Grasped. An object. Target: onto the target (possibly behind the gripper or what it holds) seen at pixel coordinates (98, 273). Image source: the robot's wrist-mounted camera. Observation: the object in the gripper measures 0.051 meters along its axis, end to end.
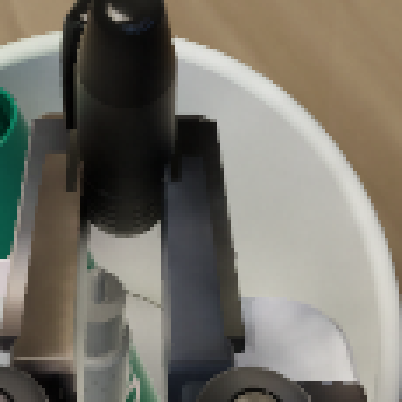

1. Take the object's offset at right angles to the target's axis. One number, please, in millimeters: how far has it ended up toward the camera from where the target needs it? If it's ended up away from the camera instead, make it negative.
-3.2 mm

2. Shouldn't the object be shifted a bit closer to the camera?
Yes

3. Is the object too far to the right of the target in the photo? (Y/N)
Y

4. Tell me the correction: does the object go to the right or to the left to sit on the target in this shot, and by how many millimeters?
To the left, 3.5 millimeters
